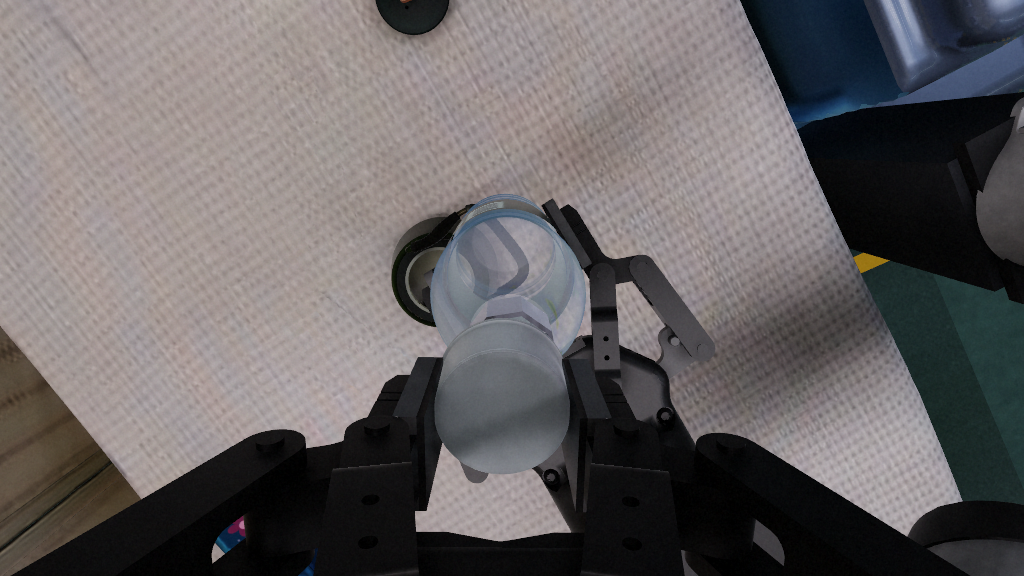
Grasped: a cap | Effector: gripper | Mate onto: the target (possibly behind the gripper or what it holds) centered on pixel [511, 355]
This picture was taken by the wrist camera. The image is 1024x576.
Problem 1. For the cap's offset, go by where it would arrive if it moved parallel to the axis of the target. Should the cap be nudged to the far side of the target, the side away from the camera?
No

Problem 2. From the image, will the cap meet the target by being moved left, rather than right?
No

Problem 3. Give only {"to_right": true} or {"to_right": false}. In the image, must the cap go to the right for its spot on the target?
{"to_right": true}

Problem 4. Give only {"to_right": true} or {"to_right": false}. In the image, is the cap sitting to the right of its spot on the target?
{"to_right": false}
